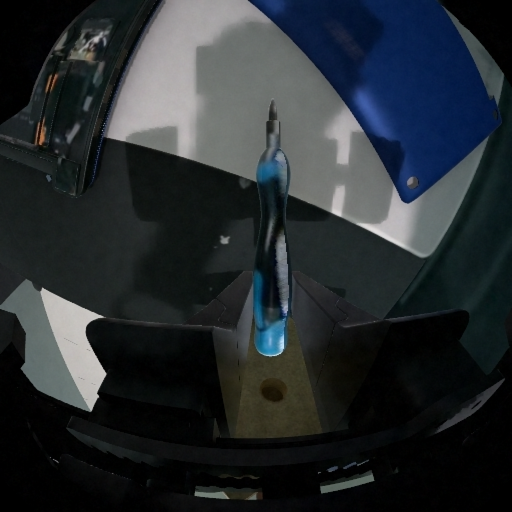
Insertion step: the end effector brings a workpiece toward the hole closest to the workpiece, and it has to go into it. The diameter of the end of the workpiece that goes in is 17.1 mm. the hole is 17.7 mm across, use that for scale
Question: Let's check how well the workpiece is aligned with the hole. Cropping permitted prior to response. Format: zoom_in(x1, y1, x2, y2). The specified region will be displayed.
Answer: zoom_in(160, 230, 390, 460)
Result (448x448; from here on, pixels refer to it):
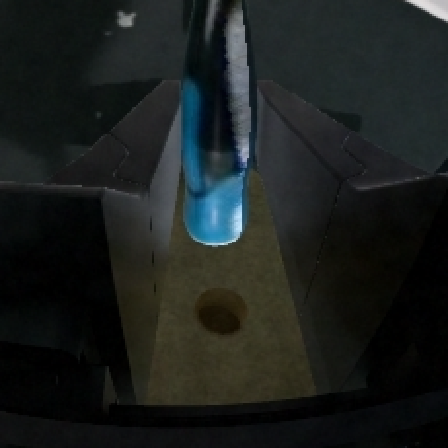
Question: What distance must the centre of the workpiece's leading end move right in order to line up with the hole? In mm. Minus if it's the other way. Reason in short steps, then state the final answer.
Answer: Leading end at (215, 232), hole at (221, 310)
Gap along the axis ≈ 34.3 mm
Pushed straight in, it lands at (198, 293)
Its miss has a component of 26.9 px left
Scale that way ≈ 3.08 px/mm
Offset = 26.9 / 3.08 = 8.7 mm
Final answer: +8.7
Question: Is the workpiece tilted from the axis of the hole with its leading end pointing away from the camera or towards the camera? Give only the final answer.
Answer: Towards
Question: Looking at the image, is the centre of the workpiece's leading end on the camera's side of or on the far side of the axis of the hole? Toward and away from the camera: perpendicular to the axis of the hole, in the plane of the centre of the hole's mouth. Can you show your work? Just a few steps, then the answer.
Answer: Leading end at (215, 232), hole at (221, 310)
Gap along the axis ≈ 34.3 mm
Pushed straight in, it lands at (198, 293)
Its miss has a component of 10.3 px away from the camera
Scale that way ≈ 2.57 px/mm
Offset = 10.3 / 2.57 = 4.0 mm
Final answer: Far side
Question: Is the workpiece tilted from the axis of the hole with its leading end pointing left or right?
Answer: Right
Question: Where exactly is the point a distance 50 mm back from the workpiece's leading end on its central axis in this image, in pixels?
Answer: (220, 57)
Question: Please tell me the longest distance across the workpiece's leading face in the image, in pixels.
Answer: 52 px
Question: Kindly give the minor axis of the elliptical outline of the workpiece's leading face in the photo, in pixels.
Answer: 32 px
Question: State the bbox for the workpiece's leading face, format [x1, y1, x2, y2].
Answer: [188, 217, 241, 249]
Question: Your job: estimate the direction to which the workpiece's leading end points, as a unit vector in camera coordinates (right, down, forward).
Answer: [0.00, 0.96, 0.28]
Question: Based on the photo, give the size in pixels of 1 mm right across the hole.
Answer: 3.1
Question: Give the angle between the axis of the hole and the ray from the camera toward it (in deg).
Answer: 29°
